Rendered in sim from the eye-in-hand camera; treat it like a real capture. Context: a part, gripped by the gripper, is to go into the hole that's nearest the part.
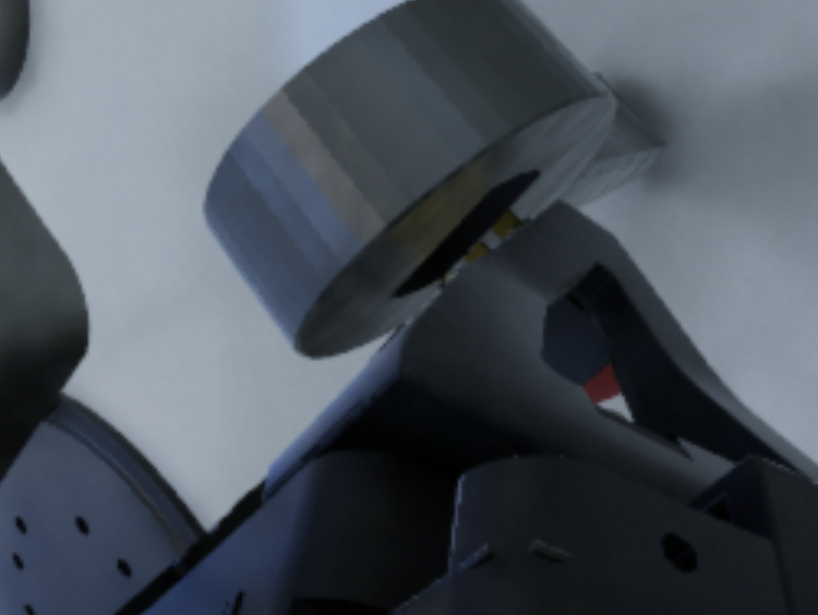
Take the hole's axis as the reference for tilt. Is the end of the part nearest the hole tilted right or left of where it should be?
left
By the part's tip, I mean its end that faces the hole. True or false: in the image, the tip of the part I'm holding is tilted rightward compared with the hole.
False
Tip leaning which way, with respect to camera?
Toward the camera.
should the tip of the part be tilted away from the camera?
yes
